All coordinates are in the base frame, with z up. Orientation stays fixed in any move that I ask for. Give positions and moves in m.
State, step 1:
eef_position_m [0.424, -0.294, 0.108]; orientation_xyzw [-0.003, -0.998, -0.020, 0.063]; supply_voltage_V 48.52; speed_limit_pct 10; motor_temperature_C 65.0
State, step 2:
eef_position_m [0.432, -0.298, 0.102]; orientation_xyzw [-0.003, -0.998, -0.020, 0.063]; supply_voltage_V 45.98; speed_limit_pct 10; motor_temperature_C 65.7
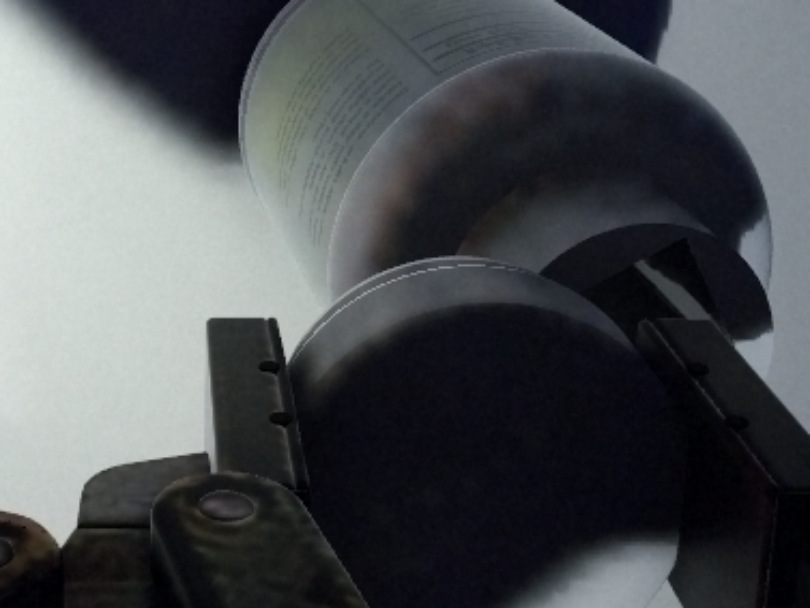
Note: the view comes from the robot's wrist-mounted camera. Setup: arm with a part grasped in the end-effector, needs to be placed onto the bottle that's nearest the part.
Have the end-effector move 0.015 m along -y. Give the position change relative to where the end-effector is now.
[0.000, -0.015, 0.000]

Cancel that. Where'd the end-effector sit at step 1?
[0.424, -0.294, 0.108]
